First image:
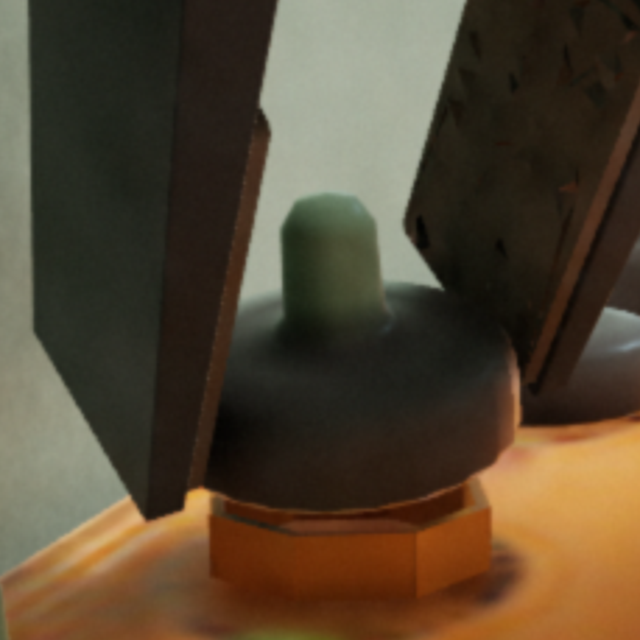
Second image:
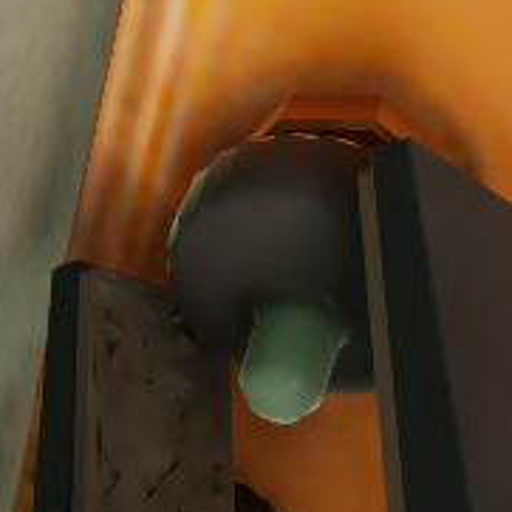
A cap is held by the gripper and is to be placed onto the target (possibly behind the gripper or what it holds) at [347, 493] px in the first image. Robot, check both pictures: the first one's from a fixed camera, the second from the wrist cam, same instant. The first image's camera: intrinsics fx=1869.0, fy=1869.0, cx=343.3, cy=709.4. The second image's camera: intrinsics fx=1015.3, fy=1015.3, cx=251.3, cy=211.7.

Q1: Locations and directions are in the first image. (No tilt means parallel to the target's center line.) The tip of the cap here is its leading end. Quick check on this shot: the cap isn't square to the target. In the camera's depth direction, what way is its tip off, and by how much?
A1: Away from the camera, 11°
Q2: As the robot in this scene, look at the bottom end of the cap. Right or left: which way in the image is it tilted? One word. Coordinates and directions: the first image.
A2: right
